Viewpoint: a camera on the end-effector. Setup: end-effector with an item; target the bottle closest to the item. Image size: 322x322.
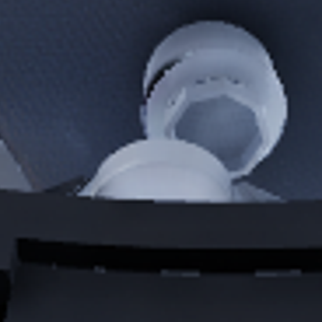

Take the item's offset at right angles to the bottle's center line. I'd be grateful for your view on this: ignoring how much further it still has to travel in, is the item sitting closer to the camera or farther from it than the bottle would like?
farther
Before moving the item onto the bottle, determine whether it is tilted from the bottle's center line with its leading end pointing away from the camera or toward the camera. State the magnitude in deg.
toward, 4 degrees
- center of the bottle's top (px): x=217, y=136
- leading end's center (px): x=162, y=196
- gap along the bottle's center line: 14.3 mm
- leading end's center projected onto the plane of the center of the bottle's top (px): x=163, y=167
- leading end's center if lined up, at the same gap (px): x=222, y=163
